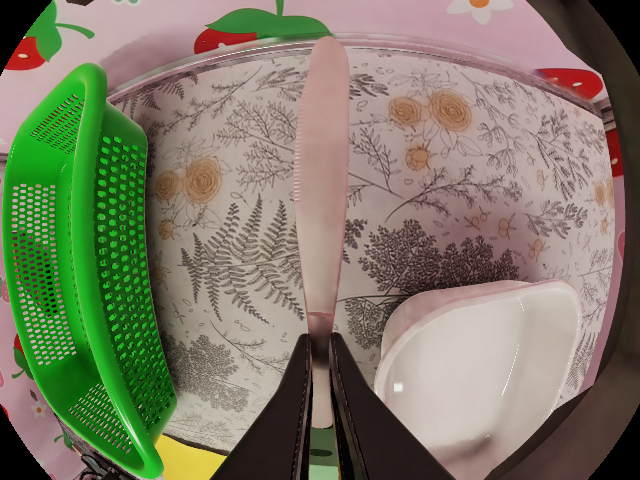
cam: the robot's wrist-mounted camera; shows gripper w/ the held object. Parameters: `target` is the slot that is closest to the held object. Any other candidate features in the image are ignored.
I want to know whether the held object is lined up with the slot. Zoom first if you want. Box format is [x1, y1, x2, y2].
[230, 310, 400, 480]
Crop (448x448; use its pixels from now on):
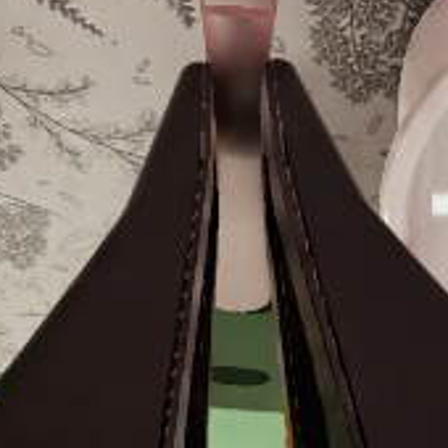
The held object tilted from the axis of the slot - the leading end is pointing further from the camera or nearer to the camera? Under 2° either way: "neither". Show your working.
If it were straight, the held object would be seen about 43° from end-on
It's seen about 26° from end-on
Its back end leans 43 - 26 = 17° nearer to the camera, so its leading end points further from the camera
Answer: further
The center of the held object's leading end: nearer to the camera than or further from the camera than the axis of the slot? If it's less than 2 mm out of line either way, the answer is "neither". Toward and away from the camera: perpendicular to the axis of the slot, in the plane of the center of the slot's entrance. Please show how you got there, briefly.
Leading end at (235, 309), slot at (233, 376)
Gap along the axis ≈ 22.4 mm
Pushed straight in, it lands at (234, 362)
Its miss has a component of 13.8 px further from the camera
Scale that way ≈ 2.76 px/mm
Offset = 13.8 / 2.76 = 5.0 mm
Answer: further
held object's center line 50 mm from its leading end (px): (236, 198)
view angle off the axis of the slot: 37°
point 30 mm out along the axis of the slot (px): (235, 303)
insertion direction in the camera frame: [-0.02, 1.00, 0.06]
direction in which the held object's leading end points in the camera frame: [-0.01, 0.93, 0.36]
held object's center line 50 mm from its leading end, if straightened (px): (238, 147)
